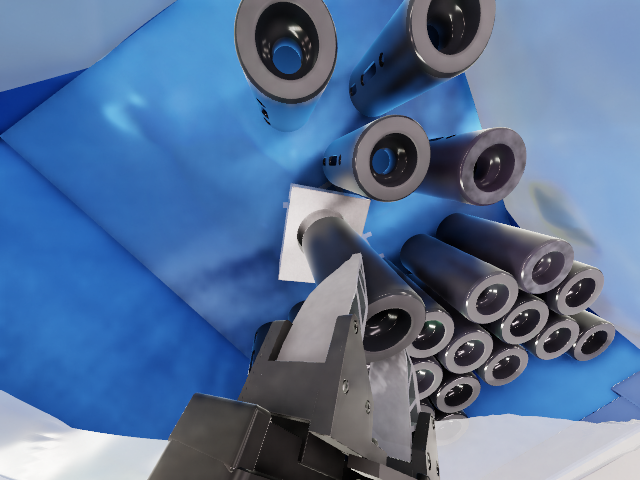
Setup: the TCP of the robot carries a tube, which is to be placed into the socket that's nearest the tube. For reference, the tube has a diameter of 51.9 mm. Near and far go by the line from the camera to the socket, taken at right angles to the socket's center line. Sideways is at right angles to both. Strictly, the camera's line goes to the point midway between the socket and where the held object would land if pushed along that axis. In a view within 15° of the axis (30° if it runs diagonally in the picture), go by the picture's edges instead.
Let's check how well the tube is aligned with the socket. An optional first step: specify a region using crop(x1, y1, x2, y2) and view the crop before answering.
crop(230, 140, 450, 360)
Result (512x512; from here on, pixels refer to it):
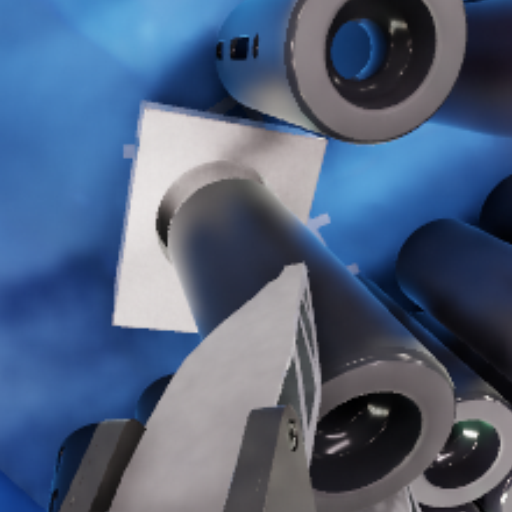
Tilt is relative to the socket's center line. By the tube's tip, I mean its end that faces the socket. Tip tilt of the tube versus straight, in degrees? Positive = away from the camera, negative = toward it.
-9°
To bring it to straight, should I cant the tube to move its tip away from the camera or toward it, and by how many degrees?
Tip away from the camera, 9°
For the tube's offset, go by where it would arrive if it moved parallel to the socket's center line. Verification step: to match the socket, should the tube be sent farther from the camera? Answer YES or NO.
NO
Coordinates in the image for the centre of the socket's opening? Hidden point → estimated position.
(220, 224)
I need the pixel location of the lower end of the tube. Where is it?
(228, 235)
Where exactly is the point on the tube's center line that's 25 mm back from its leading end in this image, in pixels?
(246, 264)
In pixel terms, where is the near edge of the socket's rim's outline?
(187, 170)
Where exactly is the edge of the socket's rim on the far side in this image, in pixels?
(249, 273)
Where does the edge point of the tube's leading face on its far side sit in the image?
(253, 278)
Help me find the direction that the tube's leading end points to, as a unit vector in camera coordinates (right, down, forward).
[-0.24, -0.43, 0.87]
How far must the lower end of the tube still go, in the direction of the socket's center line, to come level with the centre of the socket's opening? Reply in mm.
Can't tell exactly from this far: about 0 to 21 mm. A closer look would help.
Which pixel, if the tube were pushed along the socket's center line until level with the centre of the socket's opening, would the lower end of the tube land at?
(224, 229)
